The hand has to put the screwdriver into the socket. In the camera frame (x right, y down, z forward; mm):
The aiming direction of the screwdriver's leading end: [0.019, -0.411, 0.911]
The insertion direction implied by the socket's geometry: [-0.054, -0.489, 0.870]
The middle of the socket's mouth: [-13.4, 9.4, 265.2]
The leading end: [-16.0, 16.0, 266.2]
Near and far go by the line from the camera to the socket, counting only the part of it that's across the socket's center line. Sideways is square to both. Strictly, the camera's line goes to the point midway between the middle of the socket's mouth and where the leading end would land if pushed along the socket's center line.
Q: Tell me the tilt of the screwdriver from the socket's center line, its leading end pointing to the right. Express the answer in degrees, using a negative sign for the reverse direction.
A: 4

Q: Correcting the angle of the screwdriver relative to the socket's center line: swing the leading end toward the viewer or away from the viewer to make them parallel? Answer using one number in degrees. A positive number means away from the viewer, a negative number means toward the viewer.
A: -5

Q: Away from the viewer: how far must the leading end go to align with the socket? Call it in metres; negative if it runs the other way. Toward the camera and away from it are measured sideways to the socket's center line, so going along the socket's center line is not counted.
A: -0.006

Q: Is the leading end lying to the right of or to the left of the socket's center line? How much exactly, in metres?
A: 0.003 m left
